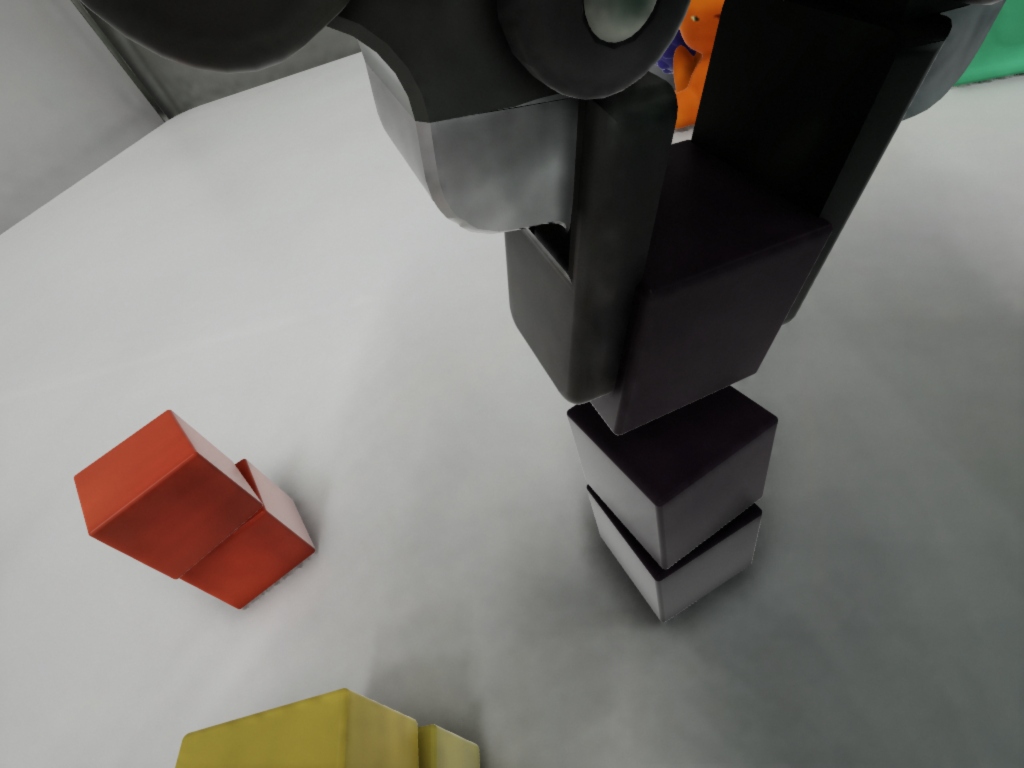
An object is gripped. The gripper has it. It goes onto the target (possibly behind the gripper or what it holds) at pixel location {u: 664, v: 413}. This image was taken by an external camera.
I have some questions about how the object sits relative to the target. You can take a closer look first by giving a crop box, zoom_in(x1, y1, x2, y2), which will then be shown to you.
zoom_in(330, 120, 850, 640)
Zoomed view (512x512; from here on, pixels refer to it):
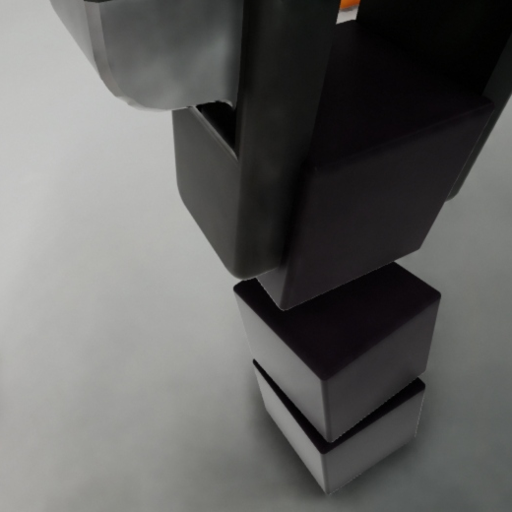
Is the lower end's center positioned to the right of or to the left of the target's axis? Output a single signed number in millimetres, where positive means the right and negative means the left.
-3.3
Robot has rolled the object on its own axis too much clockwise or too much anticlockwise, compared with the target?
clockwise
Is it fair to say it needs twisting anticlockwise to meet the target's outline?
Yes
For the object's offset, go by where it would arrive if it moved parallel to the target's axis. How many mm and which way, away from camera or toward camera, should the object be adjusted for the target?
2.4 mm toward the camera.
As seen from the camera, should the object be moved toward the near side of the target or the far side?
near
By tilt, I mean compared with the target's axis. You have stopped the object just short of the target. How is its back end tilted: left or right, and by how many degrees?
Right, 13°
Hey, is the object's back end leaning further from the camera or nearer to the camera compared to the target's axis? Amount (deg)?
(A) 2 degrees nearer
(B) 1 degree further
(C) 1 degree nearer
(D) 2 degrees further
A
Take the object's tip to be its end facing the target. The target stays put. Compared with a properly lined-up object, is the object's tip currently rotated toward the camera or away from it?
The tip is rotated 2° away from the camera.
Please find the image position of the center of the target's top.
(329, 288)
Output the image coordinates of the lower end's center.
(303, 225)
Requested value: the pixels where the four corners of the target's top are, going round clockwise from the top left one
(229, 285), (333, 218), (445, 292), (323, 381)
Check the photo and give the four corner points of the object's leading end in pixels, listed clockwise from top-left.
(198, 203), (320, 158), (421, 251), (281, 314)
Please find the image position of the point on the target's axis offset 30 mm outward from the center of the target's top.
(320, 148)
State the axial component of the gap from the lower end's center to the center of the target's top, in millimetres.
13.7
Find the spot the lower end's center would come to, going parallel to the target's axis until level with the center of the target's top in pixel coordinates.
(309, 279)
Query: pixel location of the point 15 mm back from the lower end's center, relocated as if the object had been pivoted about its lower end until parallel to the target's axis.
(295, 149)
